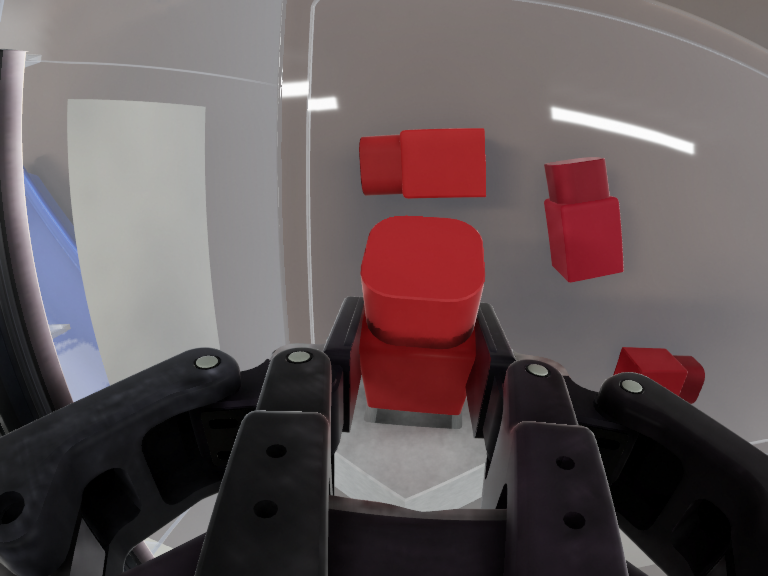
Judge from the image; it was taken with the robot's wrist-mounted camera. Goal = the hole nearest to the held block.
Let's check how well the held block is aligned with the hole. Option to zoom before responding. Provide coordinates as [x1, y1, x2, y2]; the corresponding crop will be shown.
[240, 236, 580, 576]
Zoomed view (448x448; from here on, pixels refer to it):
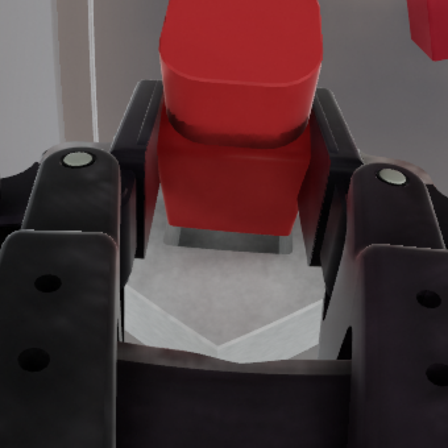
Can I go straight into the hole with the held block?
Not yet. Tilt the held block's rear end 9.7° away from the camera, pivoting on its leading end. Then push it straight in.
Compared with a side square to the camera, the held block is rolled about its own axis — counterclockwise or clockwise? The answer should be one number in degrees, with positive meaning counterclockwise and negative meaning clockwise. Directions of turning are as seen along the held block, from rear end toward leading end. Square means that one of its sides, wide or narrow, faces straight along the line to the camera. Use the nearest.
-1.7
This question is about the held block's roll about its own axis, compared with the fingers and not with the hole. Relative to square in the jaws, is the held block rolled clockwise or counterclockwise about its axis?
clockwise
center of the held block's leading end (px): (234, 178)
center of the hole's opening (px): (232, 199)
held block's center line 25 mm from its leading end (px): (237, 125)
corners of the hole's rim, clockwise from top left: (179, 149), (291, 157), (292, 254), (162, 244)
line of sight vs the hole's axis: 36.7°
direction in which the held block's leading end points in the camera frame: [0.04, 0.67, 0.75]
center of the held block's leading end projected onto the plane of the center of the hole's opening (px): (233, 197)
